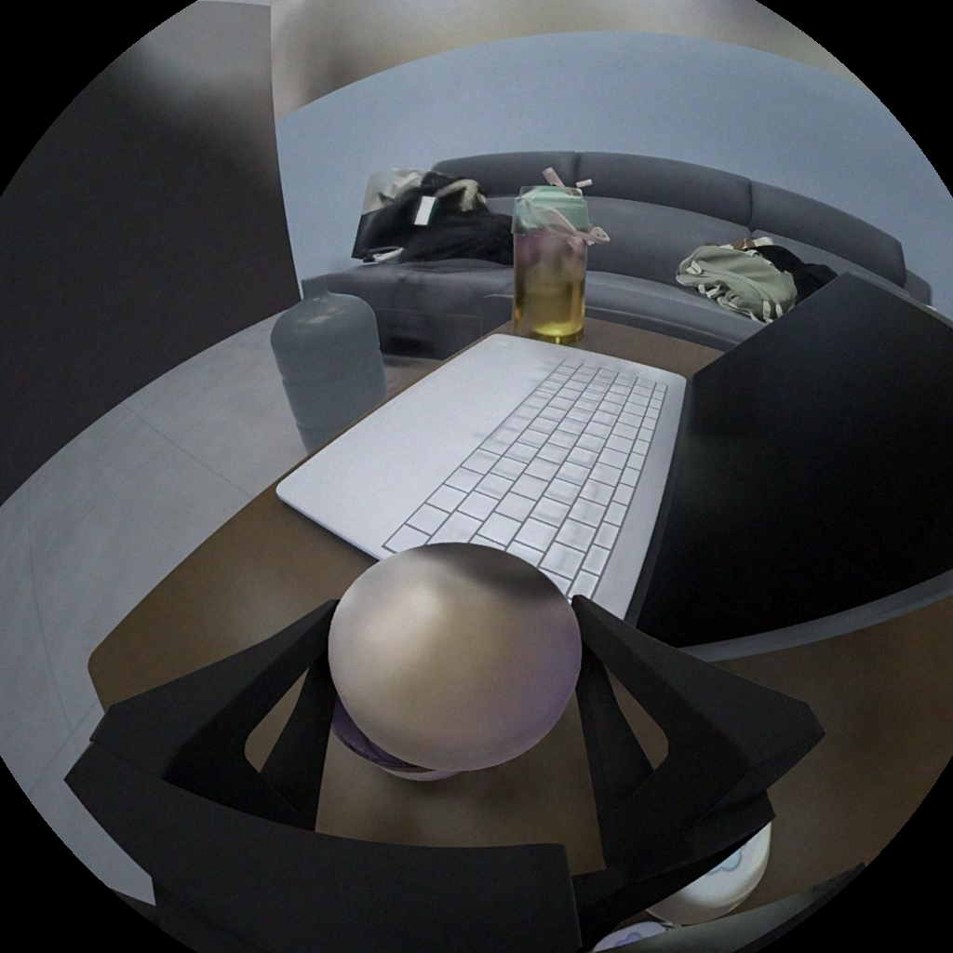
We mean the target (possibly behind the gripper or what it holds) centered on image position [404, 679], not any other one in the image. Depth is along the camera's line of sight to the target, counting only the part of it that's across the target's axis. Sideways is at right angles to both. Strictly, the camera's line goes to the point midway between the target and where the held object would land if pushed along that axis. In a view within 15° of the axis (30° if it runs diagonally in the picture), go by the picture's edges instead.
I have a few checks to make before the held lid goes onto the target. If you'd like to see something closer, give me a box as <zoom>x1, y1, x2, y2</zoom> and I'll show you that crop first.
<zoom>220, 440, 660, 880</zoom>
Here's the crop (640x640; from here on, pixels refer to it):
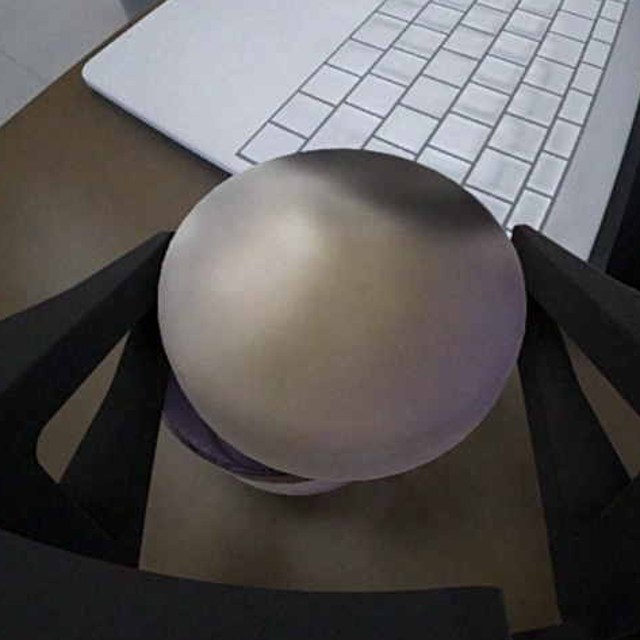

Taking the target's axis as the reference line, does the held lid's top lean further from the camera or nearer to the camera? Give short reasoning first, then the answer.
Leading end at (342, 315)
10 mm back along its center line: (342, 290)
If it were straight, that would be at (337, 295)
The difference has a component of 2.9 px further from the camera
At about 4.73 px/mm, that's 2.9 / 4.73 = 0.6 mm
Its top leans asin(0.6 / 10) = 3° that way, so its leading end points nearer to the camera
Answer: further

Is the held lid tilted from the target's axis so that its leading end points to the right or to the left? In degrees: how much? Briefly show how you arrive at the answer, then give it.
Leading end at (342, 315)
10 mm back along its center line: (342, 290)
If it were straight, that would be at (337, 295)
The difference has a component of 6.2 px to the right
At about 5.25 px/mm, that's 6.2 / 5.25 = 1.2 mm
Its top leans asin(1.2 / 10) = 7° that way, so its leading end points to the left
Answer: 7° left

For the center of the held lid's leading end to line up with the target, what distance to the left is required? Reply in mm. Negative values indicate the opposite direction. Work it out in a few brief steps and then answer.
Leading end at (342, 315), target at (268, 347)
Gap along the axis ≈ 19.2 mm
Pushed straight on, it lands at (349, 345)
Its miss has a component of 75.4 px to the right
Scale that way ≈ 4.23 px/mm
Offset = 75.4 / 4.23 = 17.8 mm
Answer: 17.8
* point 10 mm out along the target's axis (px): (259, 332)
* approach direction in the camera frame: [0.04, 0.76, 0.65]
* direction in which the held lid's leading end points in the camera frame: [-0.04, 0.82, 0.57]
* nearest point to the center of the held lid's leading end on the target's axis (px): (249, 317)
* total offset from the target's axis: 19.1 mm
